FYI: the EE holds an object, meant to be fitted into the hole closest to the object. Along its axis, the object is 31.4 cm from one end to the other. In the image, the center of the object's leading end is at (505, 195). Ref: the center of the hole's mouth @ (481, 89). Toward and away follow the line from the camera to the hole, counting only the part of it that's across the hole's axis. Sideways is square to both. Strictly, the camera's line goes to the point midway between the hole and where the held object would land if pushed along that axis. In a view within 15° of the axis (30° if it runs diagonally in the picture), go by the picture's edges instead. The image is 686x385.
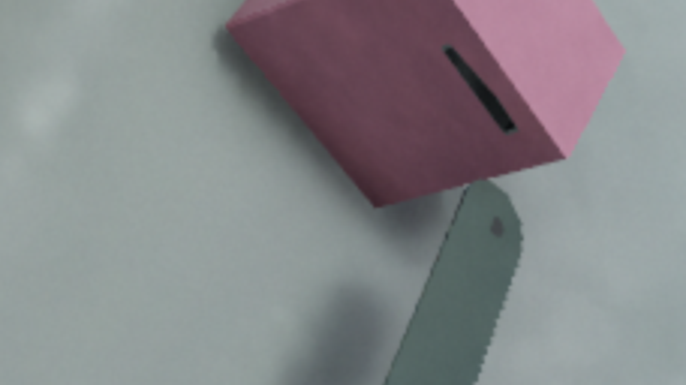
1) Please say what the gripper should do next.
Swing the object's back end 5° left and 7° away from the camera, pivoting on its leading end. Shift the object 9.0 mm left and 6.2 mm towards the camera. Then guide it straight in.

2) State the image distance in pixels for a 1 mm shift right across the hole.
8.3

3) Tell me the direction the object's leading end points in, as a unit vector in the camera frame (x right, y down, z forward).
[0.17, -0.70, 0.69]

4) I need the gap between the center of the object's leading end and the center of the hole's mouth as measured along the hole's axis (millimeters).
7.5
